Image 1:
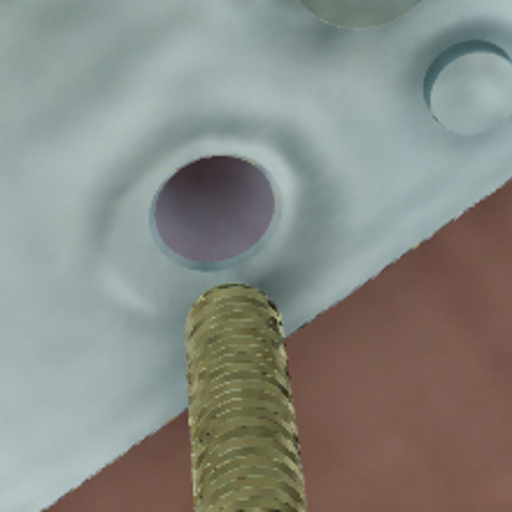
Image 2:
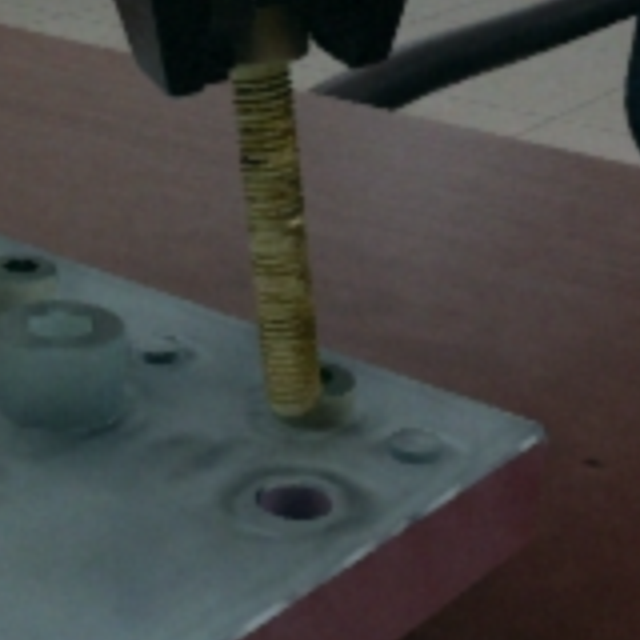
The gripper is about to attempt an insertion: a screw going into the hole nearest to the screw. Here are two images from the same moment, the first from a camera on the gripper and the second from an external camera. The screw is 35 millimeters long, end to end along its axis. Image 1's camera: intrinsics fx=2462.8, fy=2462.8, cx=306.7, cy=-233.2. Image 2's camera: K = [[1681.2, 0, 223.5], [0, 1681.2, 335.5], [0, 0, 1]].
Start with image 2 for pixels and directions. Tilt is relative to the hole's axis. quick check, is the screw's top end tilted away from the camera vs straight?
yes

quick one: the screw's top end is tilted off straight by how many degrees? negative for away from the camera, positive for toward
-2°

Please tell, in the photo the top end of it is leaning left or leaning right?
left

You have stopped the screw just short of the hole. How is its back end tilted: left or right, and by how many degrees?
Left, 9°

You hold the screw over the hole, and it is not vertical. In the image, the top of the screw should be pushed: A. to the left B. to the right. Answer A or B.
B
